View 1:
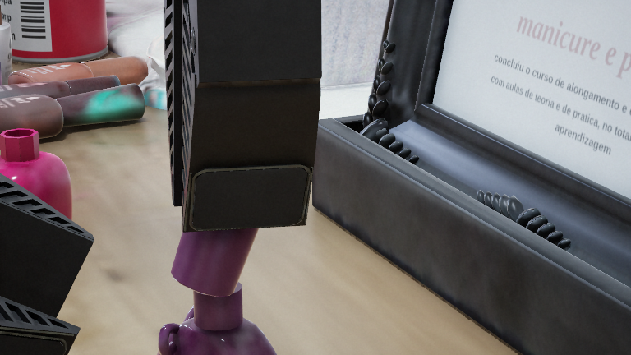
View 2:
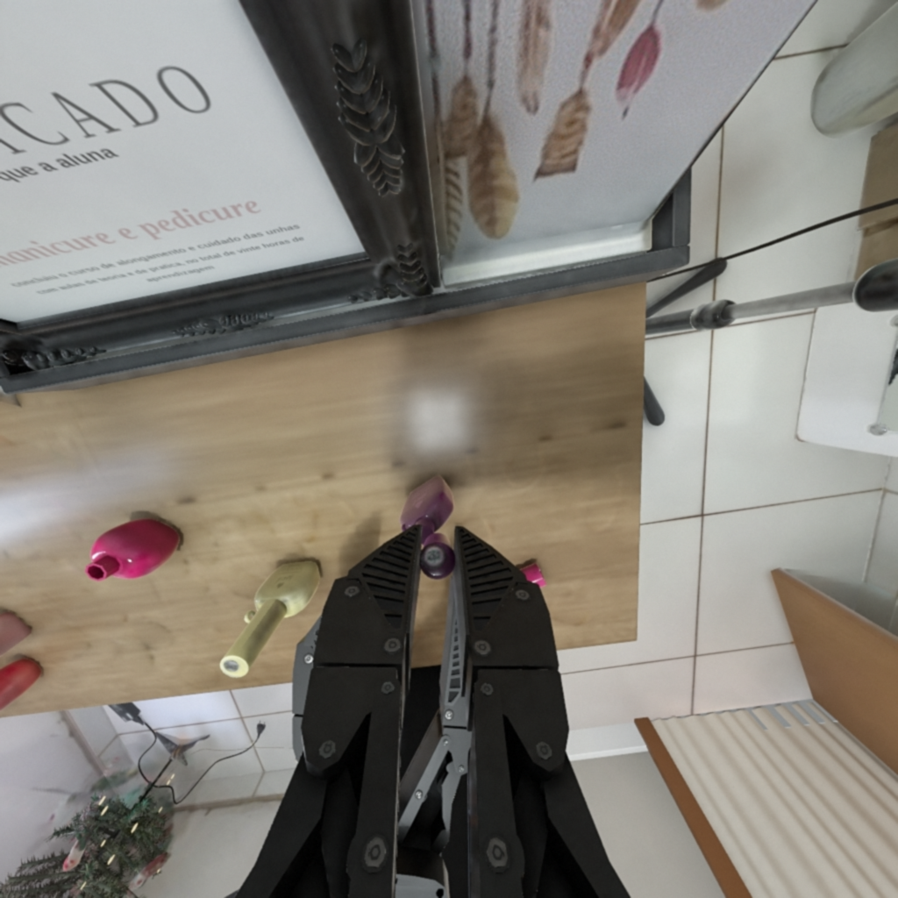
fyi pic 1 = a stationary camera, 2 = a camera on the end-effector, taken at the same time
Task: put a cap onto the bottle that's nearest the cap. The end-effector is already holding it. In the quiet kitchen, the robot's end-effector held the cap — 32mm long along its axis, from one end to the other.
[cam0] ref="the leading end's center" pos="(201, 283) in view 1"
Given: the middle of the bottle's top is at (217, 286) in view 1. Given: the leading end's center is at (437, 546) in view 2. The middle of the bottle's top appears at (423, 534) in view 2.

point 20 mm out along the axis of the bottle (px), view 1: (215, 205)
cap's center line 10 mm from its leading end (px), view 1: (215, 243)
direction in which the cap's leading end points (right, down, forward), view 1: [-0.33, 0.92, 0.22]
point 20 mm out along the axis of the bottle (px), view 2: (421, 555)
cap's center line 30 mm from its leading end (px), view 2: (437, 560)
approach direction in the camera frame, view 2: [-0.01, -0.26, 0.96]
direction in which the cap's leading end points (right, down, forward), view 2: [-0.04, 0.08, 1.00]
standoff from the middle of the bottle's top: 4.1 mm
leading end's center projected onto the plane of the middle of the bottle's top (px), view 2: (437, 542)
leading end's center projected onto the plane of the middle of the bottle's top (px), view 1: (202, 300)

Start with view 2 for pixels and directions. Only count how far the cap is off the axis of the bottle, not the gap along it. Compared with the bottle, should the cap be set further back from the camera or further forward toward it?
Further forward

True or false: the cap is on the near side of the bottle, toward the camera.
False

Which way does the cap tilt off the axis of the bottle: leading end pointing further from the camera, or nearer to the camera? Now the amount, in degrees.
further, 20°

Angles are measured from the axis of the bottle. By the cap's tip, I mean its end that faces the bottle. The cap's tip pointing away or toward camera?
away

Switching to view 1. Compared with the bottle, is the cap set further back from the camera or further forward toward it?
Further forward

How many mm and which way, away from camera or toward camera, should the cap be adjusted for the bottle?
8.5 mm away from the camera.
